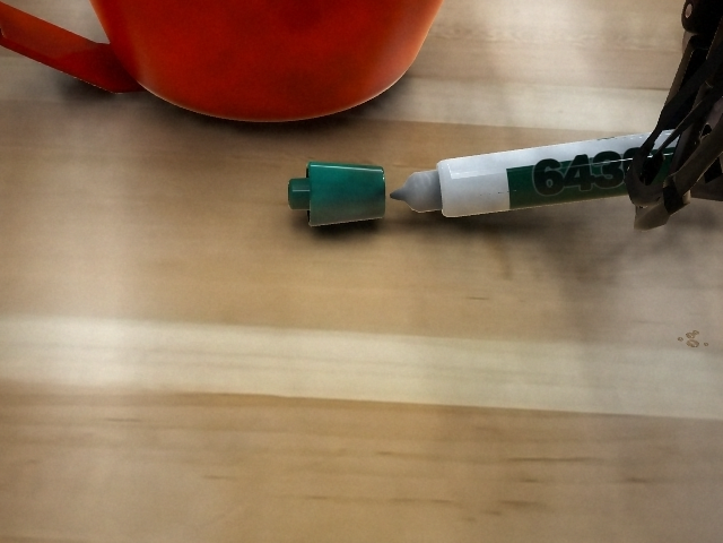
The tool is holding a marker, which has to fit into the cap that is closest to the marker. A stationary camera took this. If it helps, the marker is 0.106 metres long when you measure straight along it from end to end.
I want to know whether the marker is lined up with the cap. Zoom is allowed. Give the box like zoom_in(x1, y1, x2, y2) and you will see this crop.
zoom_in(340, 110, 520, 290)
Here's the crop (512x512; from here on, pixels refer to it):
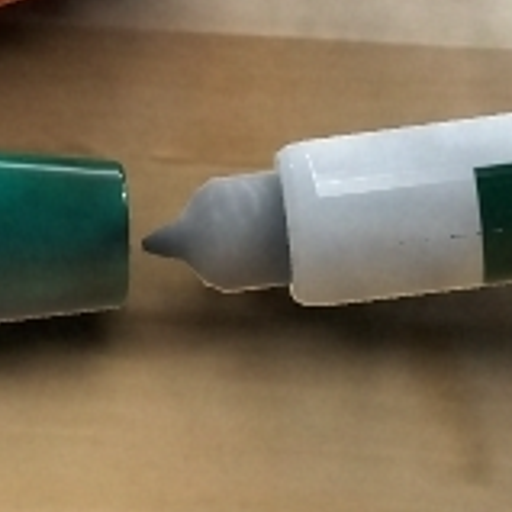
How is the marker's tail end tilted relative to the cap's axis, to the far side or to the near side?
near side
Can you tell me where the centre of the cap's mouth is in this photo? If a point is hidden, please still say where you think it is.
[121, 233]
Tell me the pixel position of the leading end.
[142, 245]
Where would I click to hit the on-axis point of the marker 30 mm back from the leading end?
[427, 209]
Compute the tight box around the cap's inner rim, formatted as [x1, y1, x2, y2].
[114, 167, 129, 300]
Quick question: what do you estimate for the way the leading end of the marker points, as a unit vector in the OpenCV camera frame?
[-0.99, 0.13, 0.01]
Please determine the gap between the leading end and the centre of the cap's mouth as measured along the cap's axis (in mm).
2.3 mm
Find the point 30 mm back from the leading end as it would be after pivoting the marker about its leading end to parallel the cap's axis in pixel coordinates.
[425, 237]
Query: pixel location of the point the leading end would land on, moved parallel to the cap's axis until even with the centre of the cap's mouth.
[120, 246]
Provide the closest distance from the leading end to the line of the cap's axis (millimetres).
1.8 mm
